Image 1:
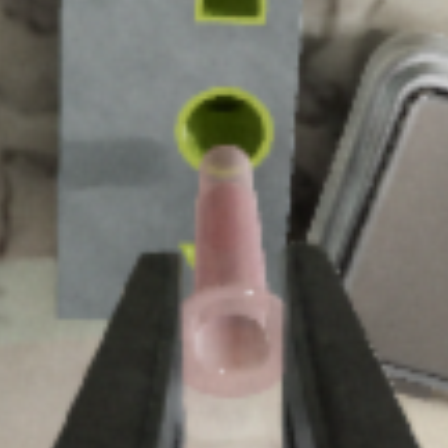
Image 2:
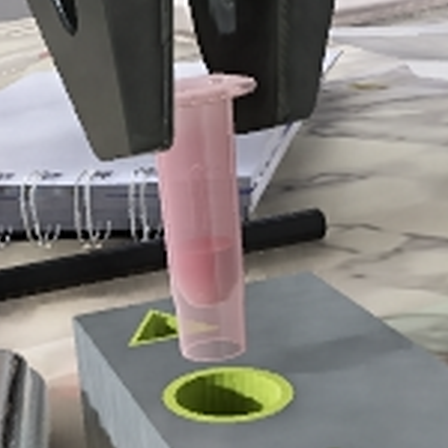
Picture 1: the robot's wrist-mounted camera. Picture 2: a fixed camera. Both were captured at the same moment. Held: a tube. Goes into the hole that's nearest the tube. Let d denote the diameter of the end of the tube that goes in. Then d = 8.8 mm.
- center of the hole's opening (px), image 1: [224, 132]
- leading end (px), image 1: [225, 167]
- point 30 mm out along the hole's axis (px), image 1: [229, 260]
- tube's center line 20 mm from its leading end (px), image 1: [228, 264]
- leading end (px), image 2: [213, 349]
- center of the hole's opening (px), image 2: [227, 393]
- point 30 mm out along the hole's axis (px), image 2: [212, 155]
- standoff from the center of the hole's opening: 5 mm
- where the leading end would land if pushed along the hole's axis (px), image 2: [216, 383]
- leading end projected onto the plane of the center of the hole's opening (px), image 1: [224, 151]
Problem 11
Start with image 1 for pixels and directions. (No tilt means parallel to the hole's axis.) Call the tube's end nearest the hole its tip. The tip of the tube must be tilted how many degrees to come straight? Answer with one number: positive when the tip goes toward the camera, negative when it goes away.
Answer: -4.0°
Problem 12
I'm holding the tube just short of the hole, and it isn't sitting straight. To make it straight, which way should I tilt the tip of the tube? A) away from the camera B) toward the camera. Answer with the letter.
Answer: A
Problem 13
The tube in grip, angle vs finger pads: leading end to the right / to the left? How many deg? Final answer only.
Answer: 0.7° left
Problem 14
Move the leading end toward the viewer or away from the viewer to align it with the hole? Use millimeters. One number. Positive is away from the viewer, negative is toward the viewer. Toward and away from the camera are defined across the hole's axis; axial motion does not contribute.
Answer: -3
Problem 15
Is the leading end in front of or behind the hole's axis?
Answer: behind
